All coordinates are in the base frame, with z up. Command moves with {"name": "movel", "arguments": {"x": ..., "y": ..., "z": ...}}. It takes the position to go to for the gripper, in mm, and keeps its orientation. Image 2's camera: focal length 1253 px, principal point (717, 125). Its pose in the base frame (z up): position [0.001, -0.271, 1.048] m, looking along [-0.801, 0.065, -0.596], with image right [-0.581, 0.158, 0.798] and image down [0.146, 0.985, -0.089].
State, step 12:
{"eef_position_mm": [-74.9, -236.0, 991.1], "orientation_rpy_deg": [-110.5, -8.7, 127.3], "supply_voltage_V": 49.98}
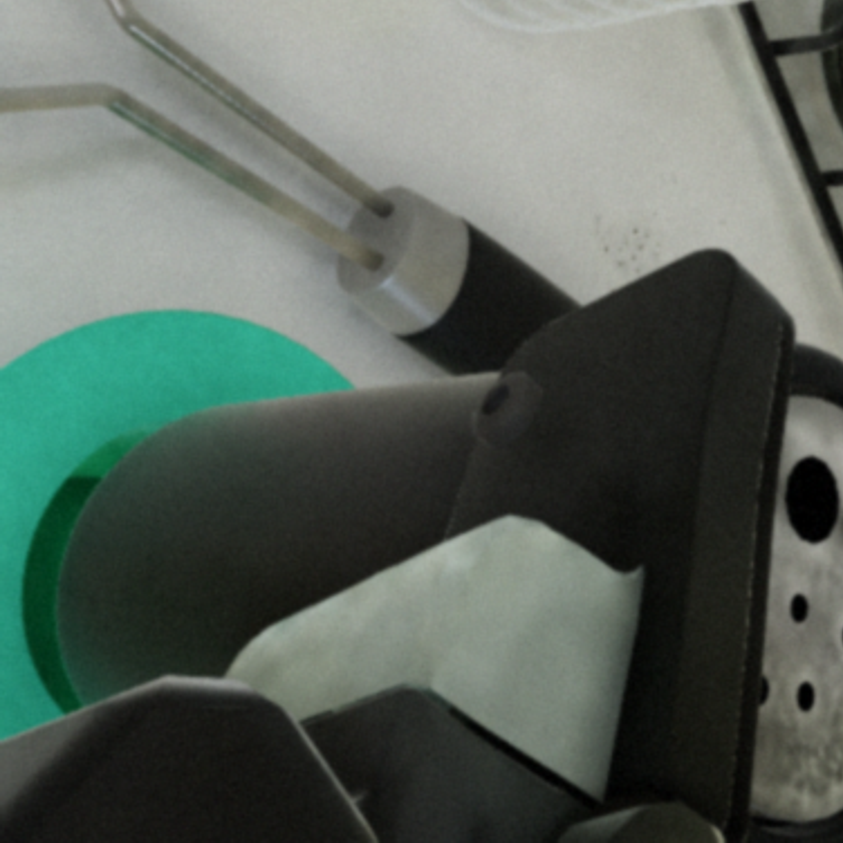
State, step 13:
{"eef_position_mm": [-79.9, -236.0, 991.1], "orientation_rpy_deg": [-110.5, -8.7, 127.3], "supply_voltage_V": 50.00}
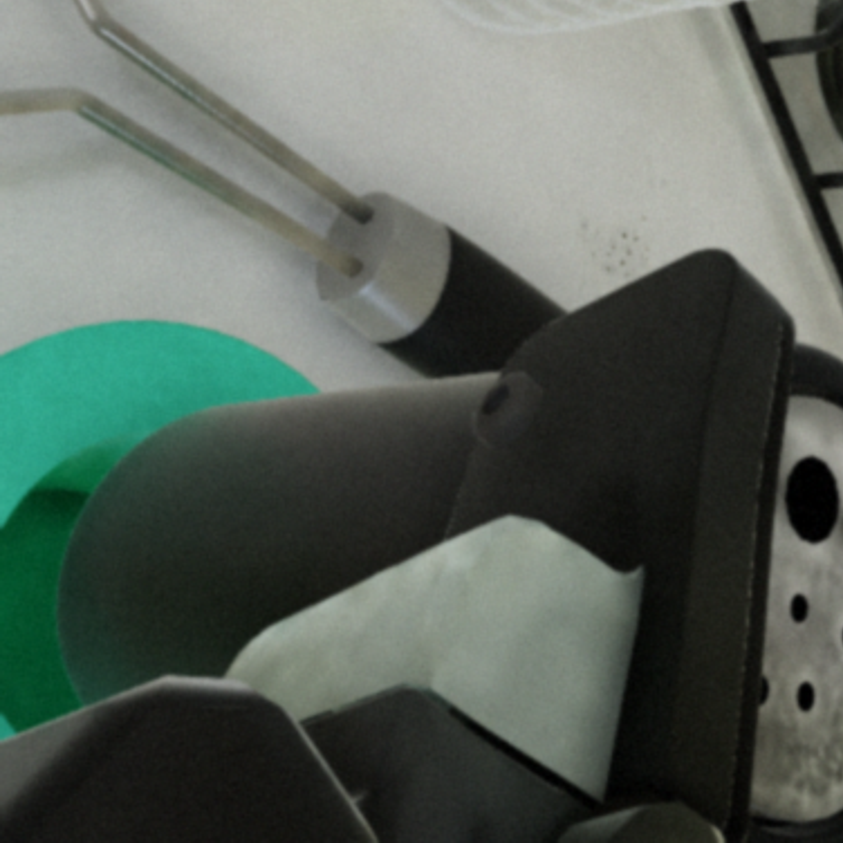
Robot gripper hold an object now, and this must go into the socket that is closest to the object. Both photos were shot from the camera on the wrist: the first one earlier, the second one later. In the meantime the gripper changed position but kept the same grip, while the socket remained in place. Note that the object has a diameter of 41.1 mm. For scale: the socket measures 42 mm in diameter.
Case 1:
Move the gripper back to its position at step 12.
{"name": "movel", "arguments": {"x": -74.9, "y": -236.0, "z": 991.1}}
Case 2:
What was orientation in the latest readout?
[-110.5, -8.7, 127.3]
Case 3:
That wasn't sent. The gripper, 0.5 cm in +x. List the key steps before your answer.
Now at [-79.9, -236.0, 991.1]
Move by [5.0, 0.0, 0.0]
x: -79.9 + 5.0 = -74.9
y: -236.0 + 0.0 = -236.0
z: 991.1 + 0.0 = 991.1
So: {"name": "movel", "arguments": {"x": -74.9, "y": -236.0, "z": 991.1}}
